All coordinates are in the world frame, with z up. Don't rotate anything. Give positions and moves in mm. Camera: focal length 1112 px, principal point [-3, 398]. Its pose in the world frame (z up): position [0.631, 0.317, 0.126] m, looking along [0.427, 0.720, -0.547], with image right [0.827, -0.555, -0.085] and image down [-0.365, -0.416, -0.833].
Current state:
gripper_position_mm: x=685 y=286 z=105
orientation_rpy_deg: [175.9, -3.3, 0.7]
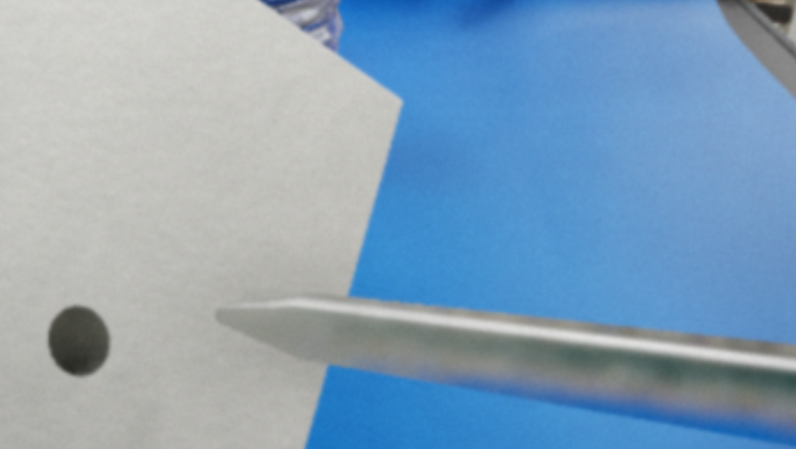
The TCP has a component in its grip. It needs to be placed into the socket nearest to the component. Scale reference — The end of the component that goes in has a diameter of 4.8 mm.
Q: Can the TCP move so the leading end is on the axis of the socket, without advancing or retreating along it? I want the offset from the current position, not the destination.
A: x=-9 y=1 z=1

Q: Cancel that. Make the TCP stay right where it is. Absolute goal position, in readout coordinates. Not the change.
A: x=685 y=286 z=105
